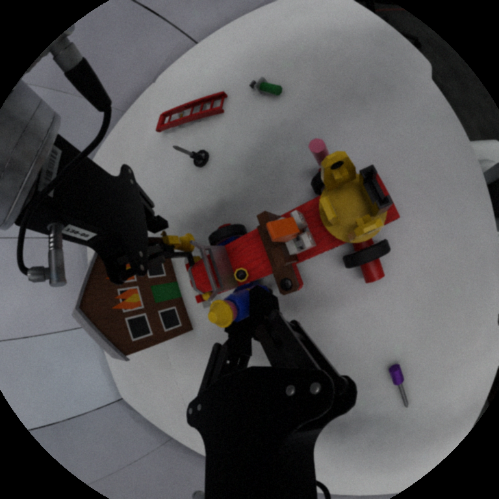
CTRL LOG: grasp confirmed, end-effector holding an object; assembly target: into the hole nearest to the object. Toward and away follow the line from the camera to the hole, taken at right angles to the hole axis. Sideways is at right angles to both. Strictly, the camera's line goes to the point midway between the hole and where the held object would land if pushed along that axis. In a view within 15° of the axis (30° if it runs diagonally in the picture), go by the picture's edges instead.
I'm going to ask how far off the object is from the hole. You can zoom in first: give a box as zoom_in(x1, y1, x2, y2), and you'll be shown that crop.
zoom_in(230, 220, 330, 320)
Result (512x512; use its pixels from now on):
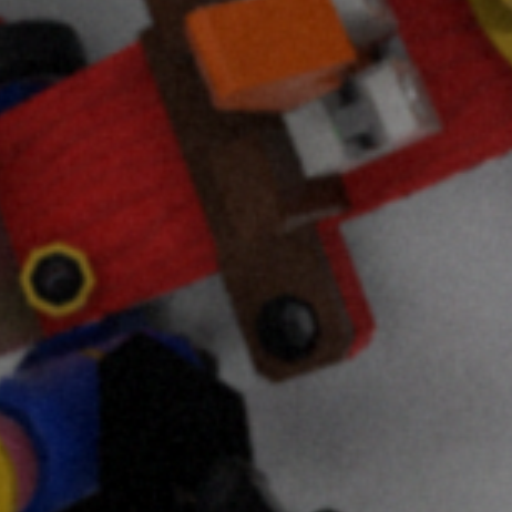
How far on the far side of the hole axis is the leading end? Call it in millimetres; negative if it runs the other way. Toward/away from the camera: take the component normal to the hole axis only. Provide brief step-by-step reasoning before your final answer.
Leading end at [206, 365], hole at [287, 328]
Gap along the axis ≈ 31.0 mm
Pushed straight in, it lands at [277, 329]
Its miss has a component of 9.2 px away from the camera
Scale that way ≈ 5.11 px/mm
Offset = 9.2 / 5.11 = 1.8 mm
Answer: 1.8
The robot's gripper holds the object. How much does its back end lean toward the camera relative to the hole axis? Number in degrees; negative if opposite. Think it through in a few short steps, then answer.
Leading end at [206, 365]
50 mm back along its center line: [15, 452]
If it were straight, that would be at [19, 454]
The difference has a component of 2.7 px away from the camera
At about 6.91 px/mm, that's 2.7 / 6.91 = 0.4 mm
Its back end leans asin(0.4 / 50) = 0° that way
Answer: 0
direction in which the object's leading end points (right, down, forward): [0.52, -0.01, 0.86]
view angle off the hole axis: 23°
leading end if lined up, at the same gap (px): [218, 364]
